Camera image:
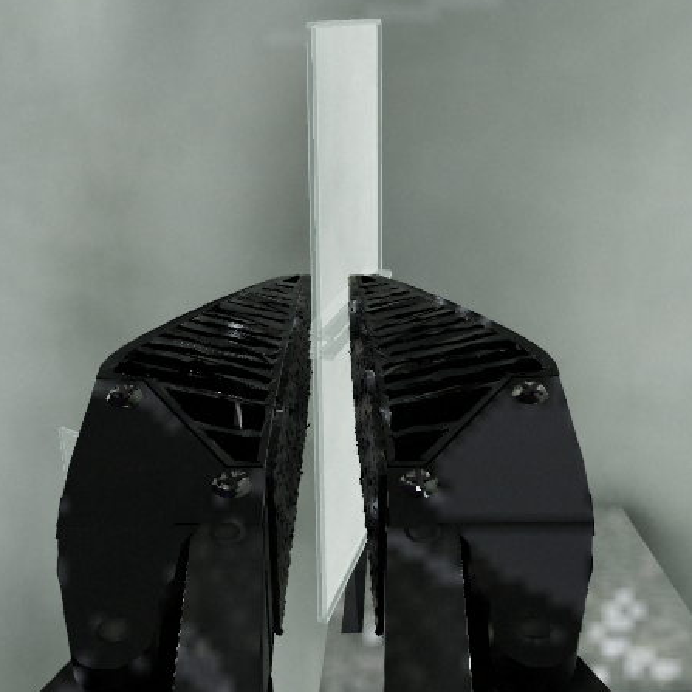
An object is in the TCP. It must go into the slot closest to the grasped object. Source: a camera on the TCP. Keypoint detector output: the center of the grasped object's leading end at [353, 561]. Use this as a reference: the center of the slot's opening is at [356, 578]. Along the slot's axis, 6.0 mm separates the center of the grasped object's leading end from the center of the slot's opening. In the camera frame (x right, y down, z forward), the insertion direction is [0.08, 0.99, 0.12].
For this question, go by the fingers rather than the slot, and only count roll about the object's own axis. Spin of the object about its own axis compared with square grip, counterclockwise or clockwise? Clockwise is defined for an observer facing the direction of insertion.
clockwise

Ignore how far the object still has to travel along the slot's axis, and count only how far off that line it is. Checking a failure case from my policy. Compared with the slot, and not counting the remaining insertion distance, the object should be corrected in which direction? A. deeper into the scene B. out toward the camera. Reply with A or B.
A

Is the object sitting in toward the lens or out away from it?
in

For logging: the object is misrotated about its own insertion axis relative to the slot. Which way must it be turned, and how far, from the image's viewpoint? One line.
counterclockwise 12 degrees

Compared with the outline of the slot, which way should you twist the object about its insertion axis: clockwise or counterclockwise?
Twist it counterclockwise.

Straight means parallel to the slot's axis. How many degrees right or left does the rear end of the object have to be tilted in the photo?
3° left.

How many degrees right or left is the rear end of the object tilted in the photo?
3° right.

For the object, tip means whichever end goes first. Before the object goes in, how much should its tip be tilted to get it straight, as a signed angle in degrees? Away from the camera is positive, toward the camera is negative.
-8°

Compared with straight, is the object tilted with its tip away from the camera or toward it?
It's tilted with its tip away from the camera.

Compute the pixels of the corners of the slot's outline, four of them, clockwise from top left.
[351, 536], [368, 535], [362, 632], [340, 633]

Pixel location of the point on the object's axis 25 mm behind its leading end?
[352, 448]

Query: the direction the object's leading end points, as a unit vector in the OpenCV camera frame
[0.01, 0.97, 0.26]

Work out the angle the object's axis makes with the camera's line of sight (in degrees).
60

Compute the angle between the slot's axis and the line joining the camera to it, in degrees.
67

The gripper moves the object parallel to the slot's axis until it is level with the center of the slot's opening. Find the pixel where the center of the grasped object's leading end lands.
[355, 588]

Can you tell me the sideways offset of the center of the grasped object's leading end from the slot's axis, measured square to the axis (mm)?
5.1
